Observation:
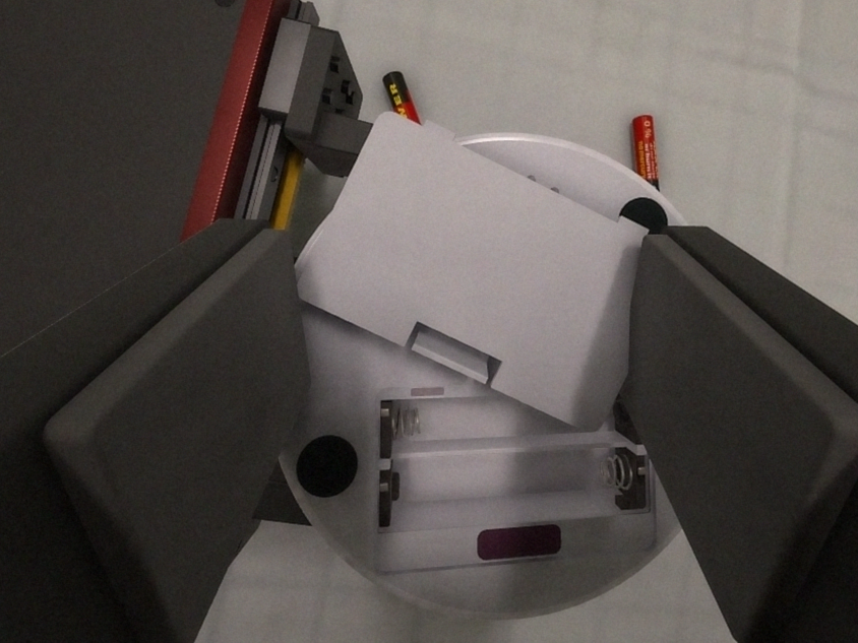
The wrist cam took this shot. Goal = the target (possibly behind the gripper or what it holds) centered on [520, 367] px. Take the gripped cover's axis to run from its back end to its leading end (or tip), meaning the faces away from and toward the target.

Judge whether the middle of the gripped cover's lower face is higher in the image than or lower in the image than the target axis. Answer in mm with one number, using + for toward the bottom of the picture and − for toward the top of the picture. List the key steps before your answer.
Leading end at x=456, y=338, target at x=520, y=367
Gap along the axis ≈ 4.9 mm
Pushed straight on, it lands at x=453, y=335
Its miss has a component of 33.2 px toward the top of the picture
Scale that way ≈ 5.75 px/mm
Offset = 33.2 / 5.75 = 5.8 mm
=> -5.8
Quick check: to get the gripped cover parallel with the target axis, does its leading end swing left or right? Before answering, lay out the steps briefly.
Leading end at x=456, y=338
10 mm back along its center line: x=456, y=354
If it were straight, that would be at x=463, y=346
The difference has a component of 7.4 px left
At about 7.0 px/mm, that's 7.4 / 7.0 = 1.1 mm
Its back end leans asin(1.1 / 10) = 6° that way, so its leading end points right
=> Left
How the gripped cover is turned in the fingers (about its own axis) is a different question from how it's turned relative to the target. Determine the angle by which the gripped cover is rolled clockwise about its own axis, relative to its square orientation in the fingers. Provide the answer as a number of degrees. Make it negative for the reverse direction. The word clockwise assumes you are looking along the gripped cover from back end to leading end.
25
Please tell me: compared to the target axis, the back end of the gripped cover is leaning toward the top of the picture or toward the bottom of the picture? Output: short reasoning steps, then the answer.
Leading end at x=456, y=338
10 mm back along its center line: x=456, y=354
If it were straight, that would be at x=463, y=346
The difference has a component of 7.3 px toward the bottom of the picture
At about 7.13 px/mm, that's 7.3 / 7.13 = 1.0 mm
Its back end leans asin(1.0 / 10) = 6° that way, so its leading end points toward the top of the picture
=> Down
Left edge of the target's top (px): x=263, y=374
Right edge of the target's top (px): x=739, y=361
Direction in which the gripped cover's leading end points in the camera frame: [-0.05, -0.03, 1.00]
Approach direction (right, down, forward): [-0.15, 0.07, 0.99]
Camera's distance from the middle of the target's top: 8.3 cm
